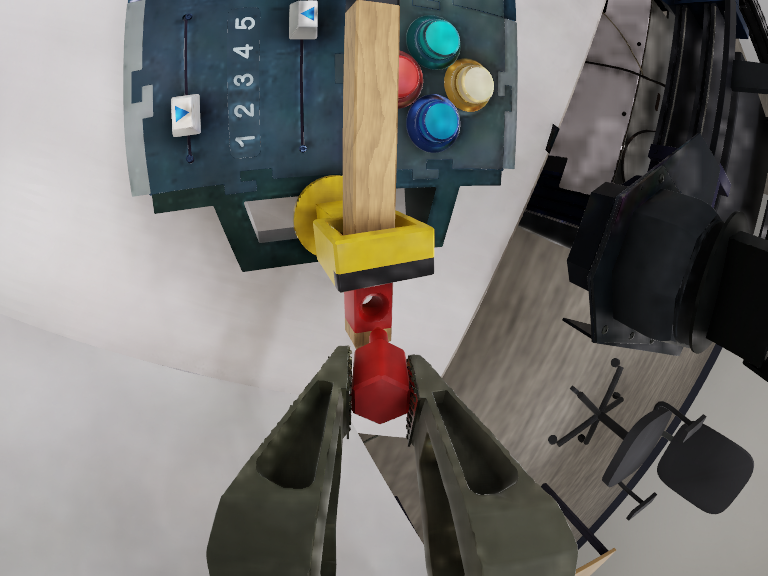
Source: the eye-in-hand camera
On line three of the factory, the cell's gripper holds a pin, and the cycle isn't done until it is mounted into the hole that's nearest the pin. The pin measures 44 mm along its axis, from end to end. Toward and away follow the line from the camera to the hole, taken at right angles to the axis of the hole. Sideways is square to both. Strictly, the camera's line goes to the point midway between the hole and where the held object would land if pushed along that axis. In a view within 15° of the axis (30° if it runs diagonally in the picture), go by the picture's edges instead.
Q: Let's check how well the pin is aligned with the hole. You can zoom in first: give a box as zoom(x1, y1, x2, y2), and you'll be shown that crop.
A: zoom(350, 260, 460, 370)
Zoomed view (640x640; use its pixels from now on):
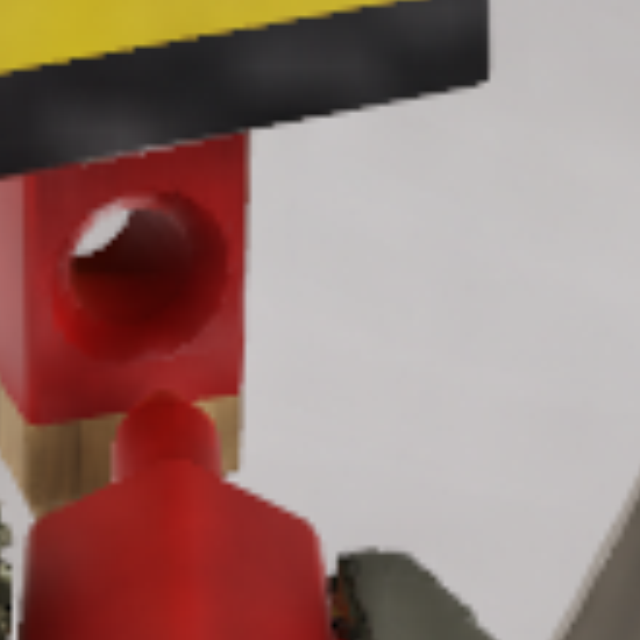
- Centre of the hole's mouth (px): (140, 278)
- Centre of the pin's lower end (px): (165, 408)
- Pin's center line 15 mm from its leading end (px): (169, 526)
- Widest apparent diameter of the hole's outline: 172 px
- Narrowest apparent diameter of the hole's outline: 145 px
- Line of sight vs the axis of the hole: 31.5°
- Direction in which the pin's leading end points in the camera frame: [-0.03, -0.38, 0.92]
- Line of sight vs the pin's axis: 28.8°
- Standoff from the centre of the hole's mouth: 3.4 mm
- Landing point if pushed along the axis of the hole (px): (148, 385)
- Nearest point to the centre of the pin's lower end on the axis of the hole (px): (158, 299)
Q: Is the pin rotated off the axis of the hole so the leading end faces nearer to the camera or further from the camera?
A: Further
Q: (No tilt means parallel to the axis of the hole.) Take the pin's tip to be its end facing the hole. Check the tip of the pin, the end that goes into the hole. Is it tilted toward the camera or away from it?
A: Away from it
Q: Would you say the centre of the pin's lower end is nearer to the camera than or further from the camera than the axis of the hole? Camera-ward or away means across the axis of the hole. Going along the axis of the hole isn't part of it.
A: Further
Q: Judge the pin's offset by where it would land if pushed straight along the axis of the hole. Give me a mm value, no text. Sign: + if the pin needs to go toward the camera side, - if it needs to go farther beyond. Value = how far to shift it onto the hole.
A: 7.2
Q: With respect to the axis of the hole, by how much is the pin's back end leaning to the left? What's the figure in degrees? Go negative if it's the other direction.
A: 15.8
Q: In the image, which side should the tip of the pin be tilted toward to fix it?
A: Left
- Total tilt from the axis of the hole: 19.1°
